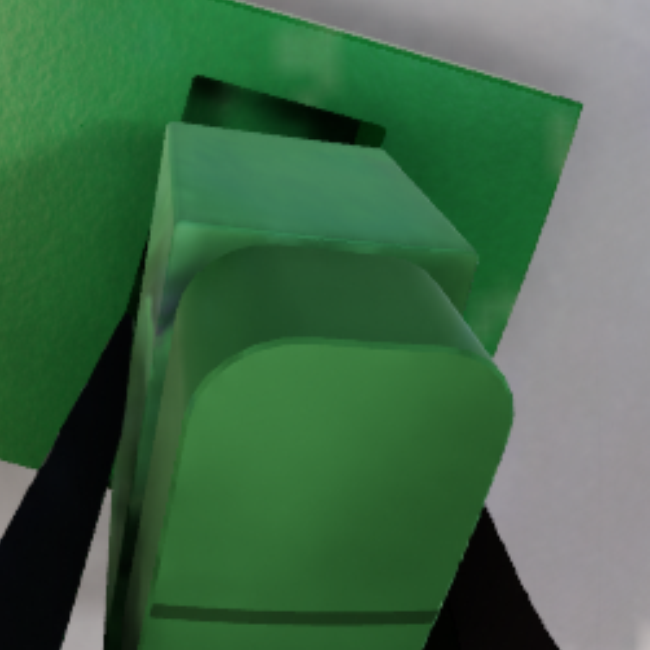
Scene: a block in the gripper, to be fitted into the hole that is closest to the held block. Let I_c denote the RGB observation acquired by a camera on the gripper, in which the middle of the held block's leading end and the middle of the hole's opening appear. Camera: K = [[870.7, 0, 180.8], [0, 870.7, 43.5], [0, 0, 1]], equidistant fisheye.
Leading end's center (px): (240, 335)
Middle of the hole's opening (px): (235, 285)
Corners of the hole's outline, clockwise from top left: (194, 73), (387, 127), (269, 463), (92, 422)
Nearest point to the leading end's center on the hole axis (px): (241, 320)
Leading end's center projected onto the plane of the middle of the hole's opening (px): (234, 299)
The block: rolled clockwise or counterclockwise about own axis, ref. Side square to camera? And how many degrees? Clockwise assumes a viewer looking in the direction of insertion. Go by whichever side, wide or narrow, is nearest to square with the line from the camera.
Clockwise, 20.1°
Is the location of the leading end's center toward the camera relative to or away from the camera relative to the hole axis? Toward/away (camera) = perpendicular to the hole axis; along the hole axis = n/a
Away
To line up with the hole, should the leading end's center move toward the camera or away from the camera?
Toward
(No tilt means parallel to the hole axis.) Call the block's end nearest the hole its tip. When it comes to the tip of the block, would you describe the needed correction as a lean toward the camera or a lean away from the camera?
Away
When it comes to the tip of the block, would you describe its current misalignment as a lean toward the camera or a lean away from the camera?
Toward
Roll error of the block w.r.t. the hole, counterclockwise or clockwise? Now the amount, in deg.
Counterclockwise, 7.3°
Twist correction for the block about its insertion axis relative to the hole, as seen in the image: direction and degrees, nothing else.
clockwise 7.3°
